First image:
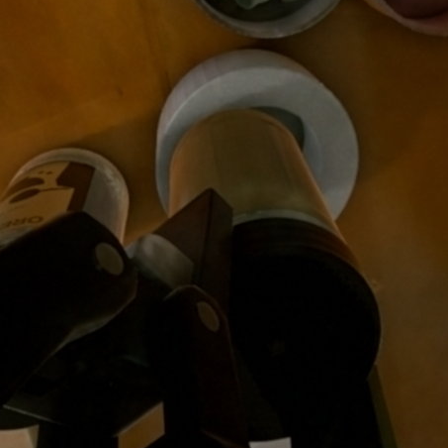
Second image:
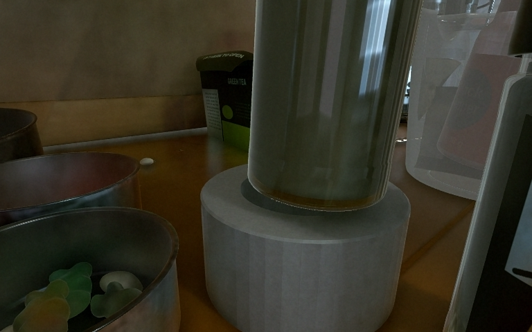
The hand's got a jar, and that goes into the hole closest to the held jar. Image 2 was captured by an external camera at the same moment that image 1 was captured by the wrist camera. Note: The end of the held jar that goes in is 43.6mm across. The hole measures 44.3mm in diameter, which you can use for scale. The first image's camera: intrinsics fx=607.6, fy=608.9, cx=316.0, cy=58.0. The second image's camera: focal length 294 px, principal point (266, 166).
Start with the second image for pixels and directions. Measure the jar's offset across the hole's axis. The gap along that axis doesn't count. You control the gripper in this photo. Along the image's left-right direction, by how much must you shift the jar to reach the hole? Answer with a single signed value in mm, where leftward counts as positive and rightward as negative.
+4.1 mm

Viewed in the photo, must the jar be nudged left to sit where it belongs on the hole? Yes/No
Yes

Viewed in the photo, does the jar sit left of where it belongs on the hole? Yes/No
No

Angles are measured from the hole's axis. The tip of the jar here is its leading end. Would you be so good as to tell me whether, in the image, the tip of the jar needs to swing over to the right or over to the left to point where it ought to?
It needs to swing 2.9° over to the right.

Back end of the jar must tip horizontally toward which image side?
Left

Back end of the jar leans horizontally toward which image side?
Right

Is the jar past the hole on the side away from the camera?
No
